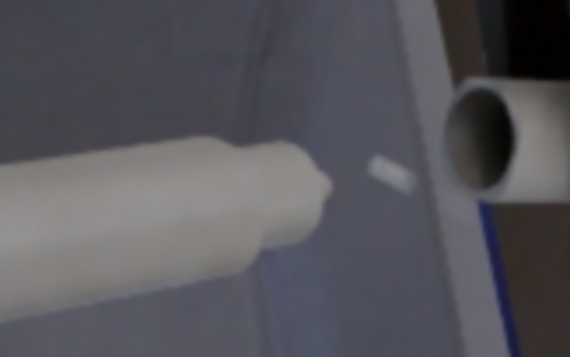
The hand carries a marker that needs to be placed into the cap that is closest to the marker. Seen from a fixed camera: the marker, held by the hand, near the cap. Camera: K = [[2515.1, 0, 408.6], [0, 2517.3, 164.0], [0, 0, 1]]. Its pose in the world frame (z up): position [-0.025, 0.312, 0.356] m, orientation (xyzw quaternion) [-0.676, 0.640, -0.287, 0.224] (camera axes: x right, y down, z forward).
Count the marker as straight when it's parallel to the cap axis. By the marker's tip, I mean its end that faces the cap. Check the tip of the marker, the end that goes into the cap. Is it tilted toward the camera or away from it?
Away from it
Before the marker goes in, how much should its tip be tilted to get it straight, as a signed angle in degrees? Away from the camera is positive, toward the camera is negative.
-11.6°
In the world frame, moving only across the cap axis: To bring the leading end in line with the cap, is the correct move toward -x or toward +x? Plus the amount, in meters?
0.0041 m +x
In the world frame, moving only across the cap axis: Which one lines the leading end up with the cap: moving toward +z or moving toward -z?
+z
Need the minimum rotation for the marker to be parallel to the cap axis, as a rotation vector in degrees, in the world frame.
[-5, 3, -12]
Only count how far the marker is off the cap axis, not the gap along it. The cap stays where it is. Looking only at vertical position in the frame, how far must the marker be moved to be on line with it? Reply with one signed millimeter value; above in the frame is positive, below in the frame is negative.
+5.0 mm
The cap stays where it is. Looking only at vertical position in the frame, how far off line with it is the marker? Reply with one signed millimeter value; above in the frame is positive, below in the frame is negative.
-5.0 mm
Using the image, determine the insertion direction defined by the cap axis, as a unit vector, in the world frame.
[0.42, -0.83, -0.38]
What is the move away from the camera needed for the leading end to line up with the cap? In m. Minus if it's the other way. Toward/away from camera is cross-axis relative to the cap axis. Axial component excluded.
+0.0007
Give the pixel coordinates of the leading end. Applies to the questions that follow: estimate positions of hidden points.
(327, 185)
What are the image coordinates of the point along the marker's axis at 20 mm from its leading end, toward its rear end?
(186, 210)
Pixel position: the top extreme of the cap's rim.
(481, 87)
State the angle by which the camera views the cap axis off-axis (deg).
50.7
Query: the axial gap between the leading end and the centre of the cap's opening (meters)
0.0205
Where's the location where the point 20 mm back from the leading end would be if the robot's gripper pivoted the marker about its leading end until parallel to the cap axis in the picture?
(159, 183)
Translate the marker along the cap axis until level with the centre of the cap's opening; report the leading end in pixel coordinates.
(483, 186)
